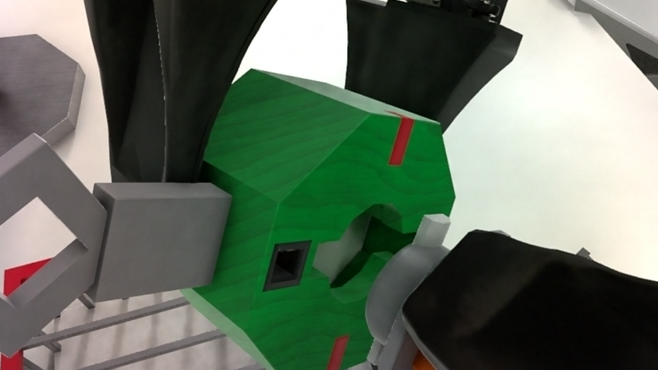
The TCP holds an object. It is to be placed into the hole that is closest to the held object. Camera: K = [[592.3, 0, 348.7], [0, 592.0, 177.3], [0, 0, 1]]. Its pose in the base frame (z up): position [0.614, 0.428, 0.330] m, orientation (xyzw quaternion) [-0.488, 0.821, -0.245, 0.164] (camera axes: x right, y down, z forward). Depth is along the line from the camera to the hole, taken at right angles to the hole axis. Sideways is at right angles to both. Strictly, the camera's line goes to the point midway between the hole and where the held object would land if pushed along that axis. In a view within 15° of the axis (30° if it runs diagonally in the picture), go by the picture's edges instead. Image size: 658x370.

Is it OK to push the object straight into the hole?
Not yet. Tilt the object's tail end 4.8° up in the image, pivoting on its leading end. Move the object 2.4 mm up in the image and 4.9 mm away from the camera. Then guide it straight in.
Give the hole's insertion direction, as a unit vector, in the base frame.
[0.89, 0.36, -0.28]
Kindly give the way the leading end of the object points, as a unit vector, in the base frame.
[0.93, 0.29, -0.24]
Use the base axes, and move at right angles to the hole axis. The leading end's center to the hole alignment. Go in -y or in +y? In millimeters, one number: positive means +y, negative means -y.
-4.2
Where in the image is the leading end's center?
(399, 284)
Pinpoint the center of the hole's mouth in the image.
(367, 253)
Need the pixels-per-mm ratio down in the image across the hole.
4.3
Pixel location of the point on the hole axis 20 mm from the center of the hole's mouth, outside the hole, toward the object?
(436, 292)
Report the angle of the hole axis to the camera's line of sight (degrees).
58.2
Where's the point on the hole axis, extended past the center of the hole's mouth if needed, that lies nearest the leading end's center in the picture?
(414, 280)
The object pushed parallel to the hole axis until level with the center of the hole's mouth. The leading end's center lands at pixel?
(352, 256)
